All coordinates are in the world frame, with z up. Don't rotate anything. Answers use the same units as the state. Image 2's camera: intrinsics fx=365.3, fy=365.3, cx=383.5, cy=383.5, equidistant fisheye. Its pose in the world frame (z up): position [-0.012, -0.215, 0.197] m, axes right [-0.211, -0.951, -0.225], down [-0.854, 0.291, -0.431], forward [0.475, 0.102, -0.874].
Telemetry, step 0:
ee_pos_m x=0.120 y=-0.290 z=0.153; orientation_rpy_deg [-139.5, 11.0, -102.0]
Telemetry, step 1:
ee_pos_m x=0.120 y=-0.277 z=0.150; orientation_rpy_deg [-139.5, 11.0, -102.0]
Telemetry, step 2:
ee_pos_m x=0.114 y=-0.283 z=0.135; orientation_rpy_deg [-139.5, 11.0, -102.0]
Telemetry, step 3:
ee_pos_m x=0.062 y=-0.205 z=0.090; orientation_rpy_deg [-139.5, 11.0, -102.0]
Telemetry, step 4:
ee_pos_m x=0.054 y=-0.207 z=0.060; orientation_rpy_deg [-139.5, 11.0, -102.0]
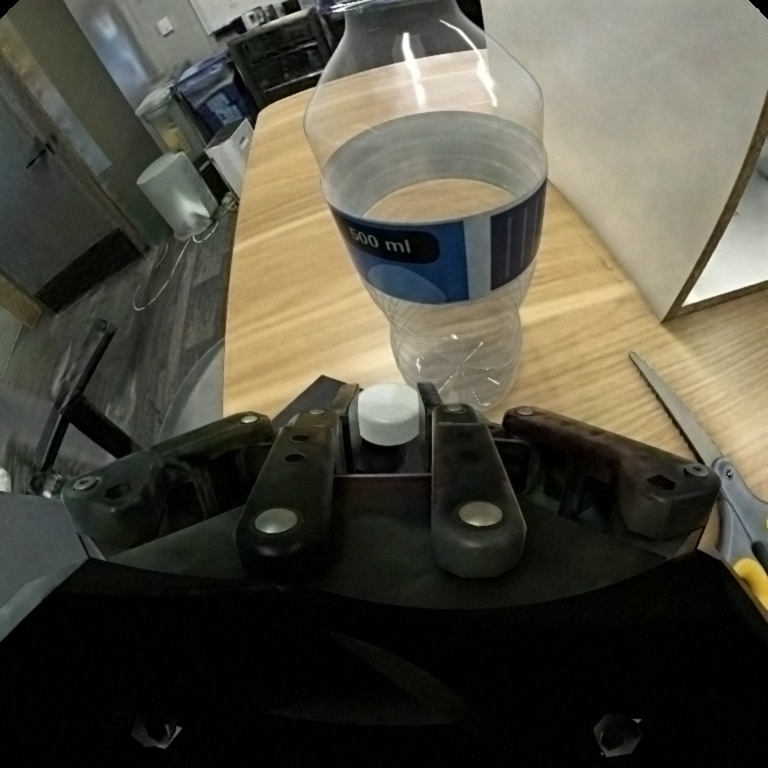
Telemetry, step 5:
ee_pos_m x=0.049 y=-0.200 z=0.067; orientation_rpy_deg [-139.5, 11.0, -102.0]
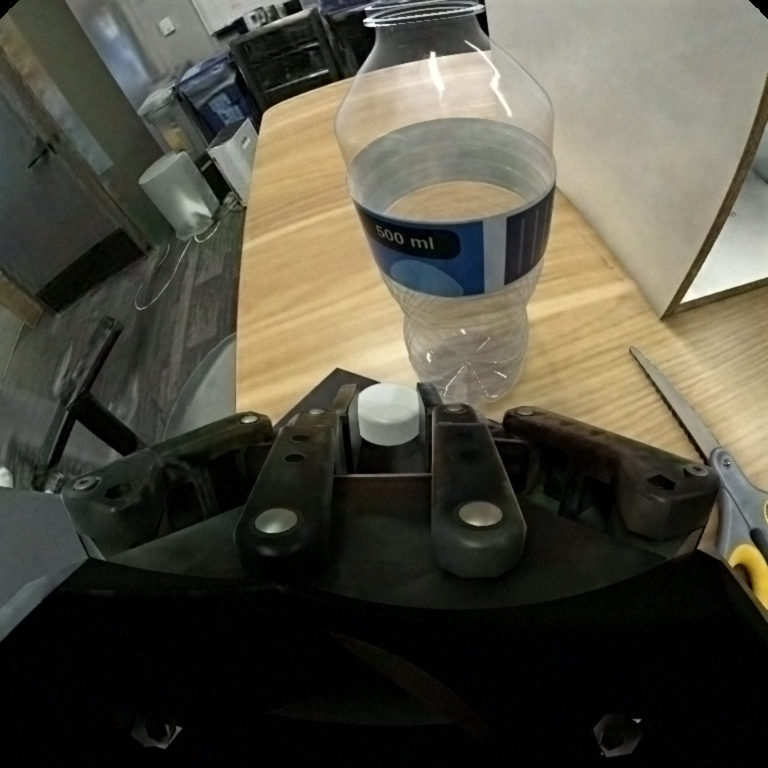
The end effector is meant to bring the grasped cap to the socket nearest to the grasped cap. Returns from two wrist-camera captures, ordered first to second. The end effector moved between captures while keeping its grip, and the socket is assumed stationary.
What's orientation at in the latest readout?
[-139.5, 11.0, -102.0]

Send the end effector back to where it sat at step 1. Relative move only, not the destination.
x=0.071 y=-0.077 z=0.083

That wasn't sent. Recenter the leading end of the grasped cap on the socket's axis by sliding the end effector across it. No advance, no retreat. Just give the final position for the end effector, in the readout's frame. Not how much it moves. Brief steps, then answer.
Now at x=0.049 y=-0.200 z=0.067
Move by x=0.006 y=-0.004 z=-0.005
x: 0.049 + 0.006 = 0.055
y: -0.200 - 0.004 = -0.204
z: 0.067 - 0.005 = 0.062
Answer: x=0.055 y=-0.204 z=0.062
